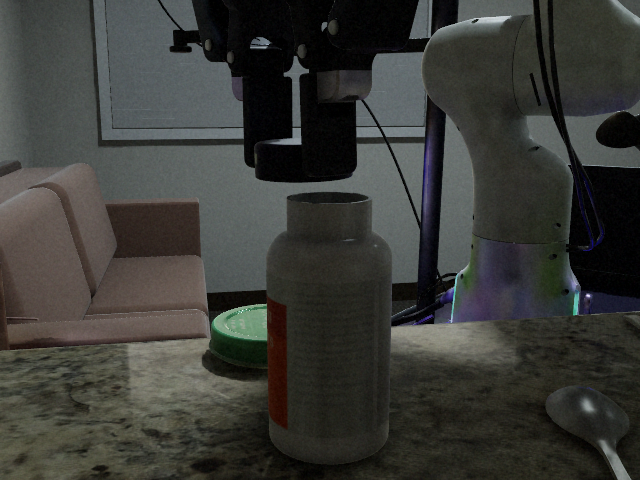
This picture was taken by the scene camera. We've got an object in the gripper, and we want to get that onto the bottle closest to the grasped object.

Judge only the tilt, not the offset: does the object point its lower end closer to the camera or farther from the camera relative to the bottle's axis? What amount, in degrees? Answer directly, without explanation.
1° farther

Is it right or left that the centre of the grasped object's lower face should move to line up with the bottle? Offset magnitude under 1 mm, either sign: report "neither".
Right

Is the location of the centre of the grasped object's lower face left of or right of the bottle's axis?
Left

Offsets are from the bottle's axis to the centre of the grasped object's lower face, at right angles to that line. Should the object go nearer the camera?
Yes
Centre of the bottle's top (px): [329, 197]
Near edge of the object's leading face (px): [303, 182]
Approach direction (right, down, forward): [0.00, 0.98, 0.20]
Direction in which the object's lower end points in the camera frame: [0.02, 0.98, 0.21]
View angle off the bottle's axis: 82°

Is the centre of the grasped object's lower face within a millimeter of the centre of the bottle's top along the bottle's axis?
No
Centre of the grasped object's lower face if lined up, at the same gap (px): [329, 179]
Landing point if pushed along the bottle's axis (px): [304, 193]
